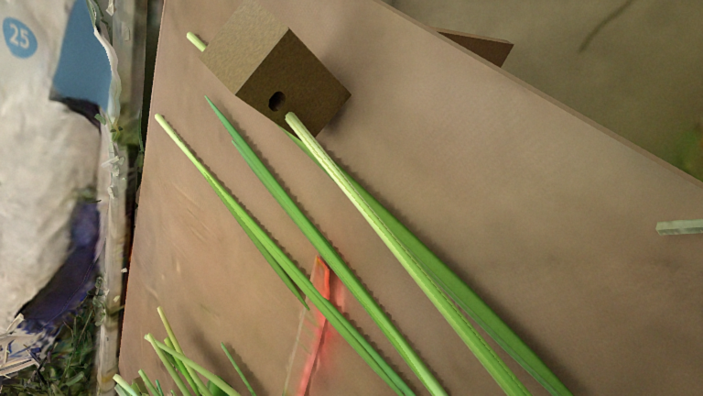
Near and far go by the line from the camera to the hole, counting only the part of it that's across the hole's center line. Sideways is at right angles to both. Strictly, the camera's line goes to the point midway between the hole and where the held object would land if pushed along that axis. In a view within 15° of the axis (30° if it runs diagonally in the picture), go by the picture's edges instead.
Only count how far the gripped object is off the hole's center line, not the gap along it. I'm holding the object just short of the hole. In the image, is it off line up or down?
down
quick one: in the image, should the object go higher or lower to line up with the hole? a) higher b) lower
a
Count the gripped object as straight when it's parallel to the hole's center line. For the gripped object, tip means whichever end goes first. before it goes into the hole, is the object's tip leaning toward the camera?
no
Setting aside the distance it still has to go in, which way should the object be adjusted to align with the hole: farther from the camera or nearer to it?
Nearer
